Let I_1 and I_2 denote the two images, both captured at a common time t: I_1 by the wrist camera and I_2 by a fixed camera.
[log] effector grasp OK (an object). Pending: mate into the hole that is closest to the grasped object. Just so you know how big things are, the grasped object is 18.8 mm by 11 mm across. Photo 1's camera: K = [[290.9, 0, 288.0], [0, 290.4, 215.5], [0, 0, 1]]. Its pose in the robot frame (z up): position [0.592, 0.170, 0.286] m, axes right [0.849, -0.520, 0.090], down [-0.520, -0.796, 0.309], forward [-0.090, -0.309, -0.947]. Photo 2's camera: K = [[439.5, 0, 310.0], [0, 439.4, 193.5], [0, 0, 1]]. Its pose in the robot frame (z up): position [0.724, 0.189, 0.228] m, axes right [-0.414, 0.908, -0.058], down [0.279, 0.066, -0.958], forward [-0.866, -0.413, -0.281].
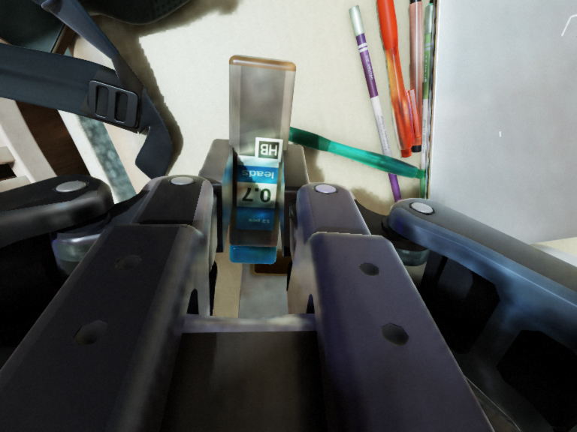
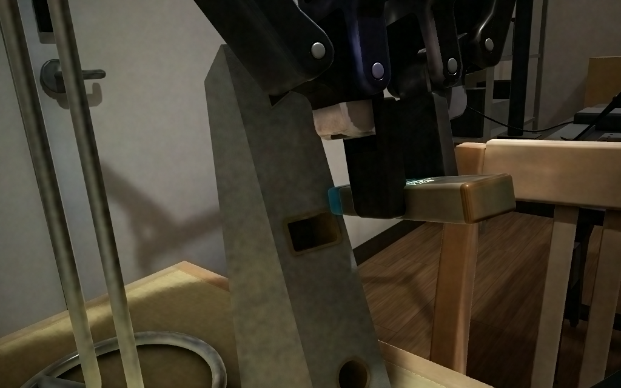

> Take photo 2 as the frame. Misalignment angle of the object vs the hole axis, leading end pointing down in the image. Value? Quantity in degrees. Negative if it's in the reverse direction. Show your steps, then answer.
Leading end at (346, 197)
50 mm back along its center line: (431, 197)
If it were straight, that would be at (423, 166)
The difference has a component of 32.1 px down in the image
At about 3.18 px/mm, that's 32.1 / 3.18 = 10.1 mm
Its tail end leans asin(10.1 / 50) = 12° that way, so its leading end points up in the image
Final answer: -12
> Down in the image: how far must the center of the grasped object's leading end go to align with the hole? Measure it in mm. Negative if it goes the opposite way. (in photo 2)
8.6
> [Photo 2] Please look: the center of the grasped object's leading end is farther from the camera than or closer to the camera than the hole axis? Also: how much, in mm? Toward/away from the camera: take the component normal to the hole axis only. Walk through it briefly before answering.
Photo 2: leading end at (346, 197), hole at (313, 231)
Photo 1: leading end at (252, 257), hole at (277, 262)
Let g be the gap along the axis, d the offset away from photo 2's camera, and s the offset downward in photo 2
s ≈ -8.6 mm
In photo 2 it looks 17.5 mm out along the axis: 0.43 g + 0.9 d + 0.05 s = 17.5
In photo 1 it looks 0.6 mm out along the axis: 0.63 g - 0.18 d + 0.76 s = 0.6
Solving: g = 15.0 mm, d = 12.8 mm
Final answer: Farther, 12.8 mm
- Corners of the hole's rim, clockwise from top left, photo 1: (255, 250), (298, 251), (300, 274), (254, 273)
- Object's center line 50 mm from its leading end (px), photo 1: (259, 138)
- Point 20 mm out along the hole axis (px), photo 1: (281, 233)
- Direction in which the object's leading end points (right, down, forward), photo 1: [-0.10, 0.85, 0.51]
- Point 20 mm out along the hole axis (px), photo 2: (334, 224)
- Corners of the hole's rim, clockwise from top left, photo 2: (286, 221), (330, 210), (338, 240), (295, 252)
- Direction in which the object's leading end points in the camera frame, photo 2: [-0.46, 0.00, 0.89]
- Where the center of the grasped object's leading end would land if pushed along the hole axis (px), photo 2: (330, 203)
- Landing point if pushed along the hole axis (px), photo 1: (251, 278)
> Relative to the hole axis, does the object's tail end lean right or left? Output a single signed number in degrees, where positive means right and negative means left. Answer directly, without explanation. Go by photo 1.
-1
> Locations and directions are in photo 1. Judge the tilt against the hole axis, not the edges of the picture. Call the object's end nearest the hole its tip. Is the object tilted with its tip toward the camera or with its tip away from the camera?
It's tilted 12° with its tip toward the camera.
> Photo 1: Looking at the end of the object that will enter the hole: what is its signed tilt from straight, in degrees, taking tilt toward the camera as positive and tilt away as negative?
12°
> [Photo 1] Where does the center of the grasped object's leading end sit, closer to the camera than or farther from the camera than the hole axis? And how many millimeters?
Closer, 10.6 mm
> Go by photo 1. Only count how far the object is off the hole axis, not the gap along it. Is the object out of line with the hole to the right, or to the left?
left
